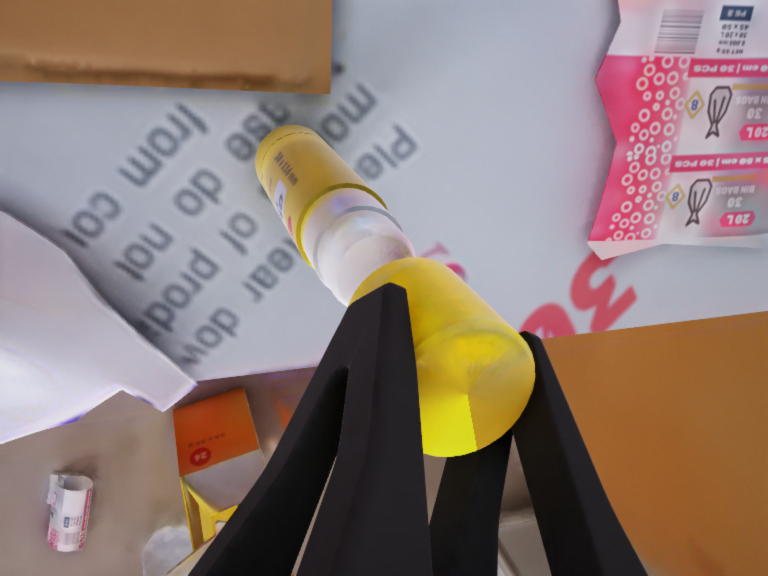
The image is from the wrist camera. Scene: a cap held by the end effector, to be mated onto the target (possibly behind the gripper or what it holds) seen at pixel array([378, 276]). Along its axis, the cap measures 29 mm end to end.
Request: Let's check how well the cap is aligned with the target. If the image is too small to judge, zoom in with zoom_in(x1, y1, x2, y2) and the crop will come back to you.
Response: zoom_in(300, 210, 530, 440)
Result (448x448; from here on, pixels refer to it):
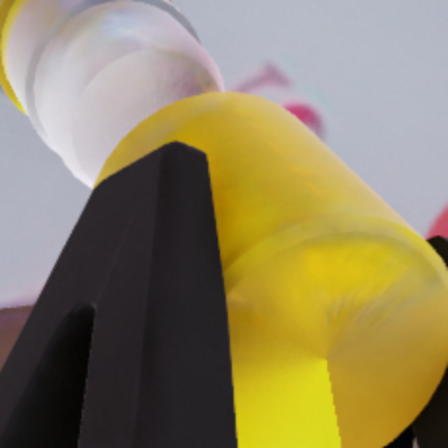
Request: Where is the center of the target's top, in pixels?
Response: x=152, y=129
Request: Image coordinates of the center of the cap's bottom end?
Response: x=209, y=210
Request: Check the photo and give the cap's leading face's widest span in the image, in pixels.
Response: 255 px
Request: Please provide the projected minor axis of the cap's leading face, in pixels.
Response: 213 px
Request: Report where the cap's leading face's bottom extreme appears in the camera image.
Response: x=208, y=320
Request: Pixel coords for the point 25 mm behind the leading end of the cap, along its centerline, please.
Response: x=307, y=334
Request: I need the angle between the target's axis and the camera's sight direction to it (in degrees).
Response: 29°
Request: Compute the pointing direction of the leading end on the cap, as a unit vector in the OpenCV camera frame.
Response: [-0.31, -0.39, 0.87]
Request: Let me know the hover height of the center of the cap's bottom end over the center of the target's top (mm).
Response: 16.8 mm
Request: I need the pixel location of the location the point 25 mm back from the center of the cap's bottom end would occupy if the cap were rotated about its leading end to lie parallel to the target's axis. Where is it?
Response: x=305, y=337
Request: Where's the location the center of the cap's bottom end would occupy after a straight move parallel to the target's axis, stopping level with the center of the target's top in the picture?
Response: x=159, y=144
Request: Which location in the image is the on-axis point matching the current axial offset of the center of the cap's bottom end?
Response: x=202, y=194
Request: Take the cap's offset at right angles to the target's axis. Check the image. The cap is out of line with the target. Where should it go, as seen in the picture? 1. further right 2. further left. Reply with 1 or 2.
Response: 2
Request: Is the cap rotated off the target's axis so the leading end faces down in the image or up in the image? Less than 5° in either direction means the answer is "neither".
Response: neither
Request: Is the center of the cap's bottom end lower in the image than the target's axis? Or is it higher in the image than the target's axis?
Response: lower
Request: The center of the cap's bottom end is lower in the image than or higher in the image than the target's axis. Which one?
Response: lower
